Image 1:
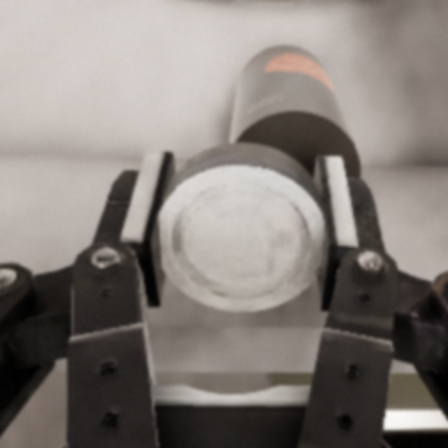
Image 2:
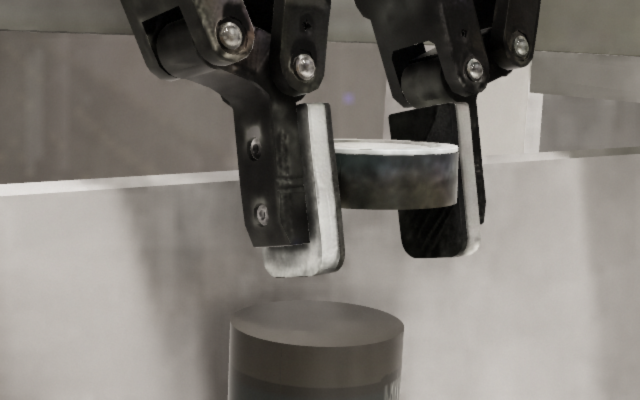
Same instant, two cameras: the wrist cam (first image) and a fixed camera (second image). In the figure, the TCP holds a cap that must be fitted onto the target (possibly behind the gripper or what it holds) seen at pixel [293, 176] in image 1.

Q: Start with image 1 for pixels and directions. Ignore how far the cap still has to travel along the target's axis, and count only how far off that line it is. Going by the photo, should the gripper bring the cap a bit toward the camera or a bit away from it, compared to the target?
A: A bit away from the camera, 1.7 mm.
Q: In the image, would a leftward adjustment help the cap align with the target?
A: No
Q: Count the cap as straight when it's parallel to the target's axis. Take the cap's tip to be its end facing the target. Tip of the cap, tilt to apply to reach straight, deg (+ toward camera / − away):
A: -3°
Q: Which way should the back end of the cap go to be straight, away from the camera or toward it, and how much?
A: Toward the camera, 3 degrees.
